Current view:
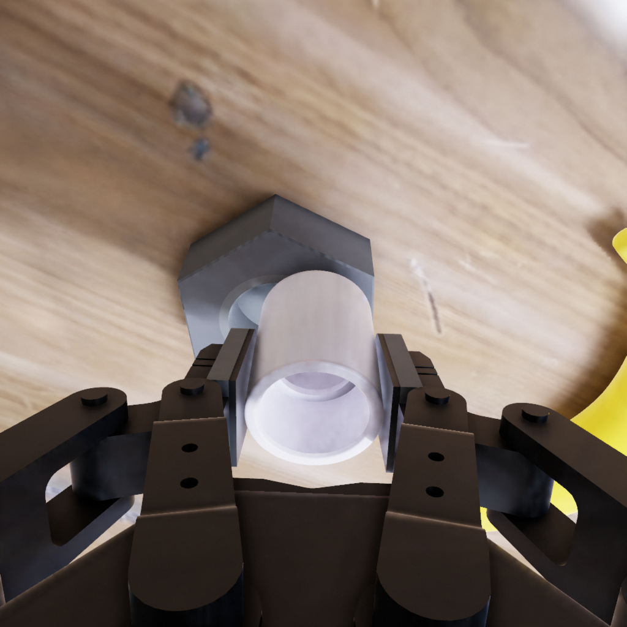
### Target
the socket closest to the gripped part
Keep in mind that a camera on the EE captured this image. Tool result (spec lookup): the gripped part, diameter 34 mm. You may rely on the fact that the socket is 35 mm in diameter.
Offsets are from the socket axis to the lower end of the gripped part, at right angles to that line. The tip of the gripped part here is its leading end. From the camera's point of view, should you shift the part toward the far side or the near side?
The far side

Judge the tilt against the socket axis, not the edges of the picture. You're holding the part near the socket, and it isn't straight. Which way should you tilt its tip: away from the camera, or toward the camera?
toward

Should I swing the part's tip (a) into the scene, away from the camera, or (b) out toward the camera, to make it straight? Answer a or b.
b

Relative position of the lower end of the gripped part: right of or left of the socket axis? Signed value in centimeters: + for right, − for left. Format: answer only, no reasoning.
1.18

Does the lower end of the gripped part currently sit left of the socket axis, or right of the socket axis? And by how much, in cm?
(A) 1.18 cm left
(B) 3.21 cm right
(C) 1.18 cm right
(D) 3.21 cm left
C

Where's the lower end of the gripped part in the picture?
(316, 318)

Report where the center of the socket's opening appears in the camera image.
(279, 324)

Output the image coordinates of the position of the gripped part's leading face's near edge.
(320, 269)

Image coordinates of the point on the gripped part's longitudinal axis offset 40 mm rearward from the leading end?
(314, 407)

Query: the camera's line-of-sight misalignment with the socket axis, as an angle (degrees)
39 degrees

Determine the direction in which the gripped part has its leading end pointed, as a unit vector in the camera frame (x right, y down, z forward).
[0.02, -0.54, 0.84]

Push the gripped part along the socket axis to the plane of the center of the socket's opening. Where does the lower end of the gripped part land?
(316, 291)

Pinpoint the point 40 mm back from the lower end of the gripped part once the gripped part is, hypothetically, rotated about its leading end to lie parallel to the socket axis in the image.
(313, 417)
